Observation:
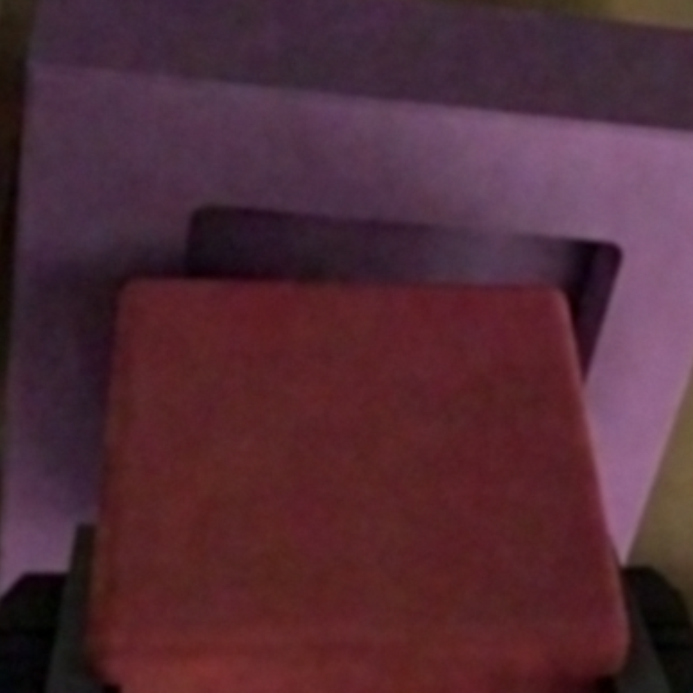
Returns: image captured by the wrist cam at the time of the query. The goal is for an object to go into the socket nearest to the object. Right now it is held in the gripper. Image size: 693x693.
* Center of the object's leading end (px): (334, 432)
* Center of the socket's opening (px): (379, 389)
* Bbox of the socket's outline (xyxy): [150, 202, 627, 545]
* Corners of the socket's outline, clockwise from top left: (191, 202), (627, 242), (536, 545), (150, 523)
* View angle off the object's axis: 46 degrees
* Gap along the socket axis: 6 mm
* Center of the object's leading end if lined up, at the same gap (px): (381, 422)
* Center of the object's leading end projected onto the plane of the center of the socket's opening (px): (332, 398)
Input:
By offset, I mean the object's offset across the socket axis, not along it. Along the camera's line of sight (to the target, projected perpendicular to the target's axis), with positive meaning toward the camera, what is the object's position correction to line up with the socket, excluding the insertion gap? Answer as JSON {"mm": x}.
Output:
{"mm": 1}
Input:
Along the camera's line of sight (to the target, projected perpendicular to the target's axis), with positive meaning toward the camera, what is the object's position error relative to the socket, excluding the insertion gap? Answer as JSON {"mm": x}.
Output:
{"mm": -1}
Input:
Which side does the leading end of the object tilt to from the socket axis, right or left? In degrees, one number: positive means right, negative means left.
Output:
0
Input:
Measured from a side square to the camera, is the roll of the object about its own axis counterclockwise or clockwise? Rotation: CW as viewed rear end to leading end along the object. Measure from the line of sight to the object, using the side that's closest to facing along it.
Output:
Clockwise
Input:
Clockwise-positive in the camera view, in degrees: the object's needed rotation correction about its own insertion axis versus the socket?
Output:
5°
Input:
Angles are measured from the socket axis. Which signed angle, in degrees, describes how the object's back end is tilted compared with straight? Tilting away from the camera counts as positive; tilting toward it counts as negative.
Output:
+2°
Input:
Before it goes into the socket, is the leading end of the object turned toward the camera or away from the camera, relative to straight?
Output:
toward
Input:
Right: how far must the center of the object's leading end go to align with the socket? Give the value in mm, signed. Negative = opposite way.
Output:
6
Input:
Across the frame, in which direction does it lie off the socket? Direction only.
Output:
left
